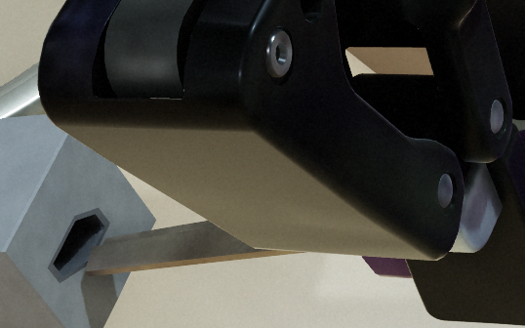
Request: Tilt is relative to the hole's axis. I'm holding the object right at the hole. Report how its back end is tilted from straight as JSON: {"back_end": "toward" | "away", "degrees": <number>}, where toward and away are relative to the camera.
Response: {"back_end": "toward", "degrees": 3}

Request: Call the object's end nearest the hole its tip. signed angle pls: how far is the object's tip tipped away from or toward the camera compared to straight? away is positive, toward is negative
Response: +3°

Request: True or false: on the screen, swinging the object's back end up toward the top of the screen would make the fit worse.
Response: True

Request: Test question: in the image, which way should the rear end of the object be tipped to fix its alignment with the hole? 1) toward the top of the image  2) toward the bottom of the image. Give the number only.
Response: 2

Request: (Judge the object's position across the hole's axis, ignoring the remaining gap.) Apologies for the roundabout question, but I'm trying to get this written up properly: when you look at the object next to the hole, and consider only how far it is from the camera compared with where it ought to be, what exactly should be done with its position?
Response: Move it closer to the camera

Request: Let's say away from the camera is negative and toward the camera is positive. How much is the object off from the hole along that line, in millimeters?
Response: -3.2 mm

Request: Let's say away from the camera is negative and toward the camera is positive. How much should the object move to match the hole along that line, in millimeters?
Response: +3.2 mm

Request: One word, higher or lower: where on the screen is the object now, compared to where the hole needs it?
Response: lower

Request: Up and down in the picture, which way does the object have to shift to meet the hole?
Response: Up

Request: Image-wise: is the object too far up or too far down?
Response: Too far down
